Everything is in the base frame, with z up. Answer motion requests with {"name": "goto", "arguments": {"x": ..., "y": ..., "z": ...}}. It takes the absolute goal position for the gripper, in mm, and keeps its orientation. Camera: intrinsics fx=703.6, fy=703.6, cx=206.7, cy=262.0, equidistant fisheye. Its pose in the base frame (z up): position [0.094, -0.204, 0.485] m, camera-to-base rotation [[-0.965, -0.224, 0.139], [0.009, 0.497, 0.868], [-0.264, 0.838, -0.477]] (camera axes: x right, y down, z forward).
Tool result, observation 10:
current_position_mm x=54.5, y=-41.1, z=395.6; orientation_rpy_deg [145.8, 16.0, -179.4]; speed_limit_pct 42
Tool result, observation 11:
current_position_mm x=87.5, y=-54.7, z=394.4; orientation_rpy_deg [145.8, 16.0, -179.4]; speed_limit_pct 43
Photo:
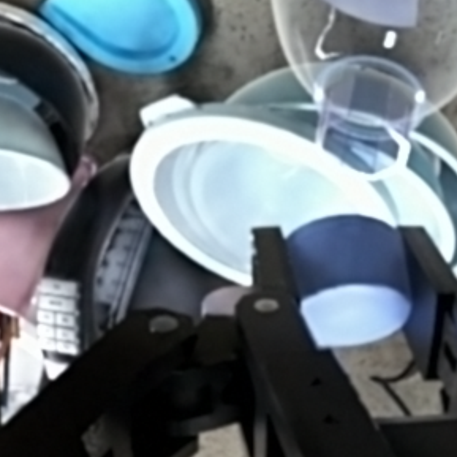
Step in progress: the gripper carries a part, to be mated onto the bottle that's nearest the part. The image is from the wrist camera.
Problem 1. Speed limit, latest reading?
43%
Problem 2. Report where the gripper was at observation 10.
x=54.5, y=-41.1, z=395.6
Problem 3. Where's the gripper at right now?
x=87.5, y=-54.7, z=394.4
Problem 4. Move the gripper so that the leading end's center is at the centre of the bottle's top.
{"name": "goto", "arguments": {"x": 87.7, "y": -62.8, "z": 368.6}}
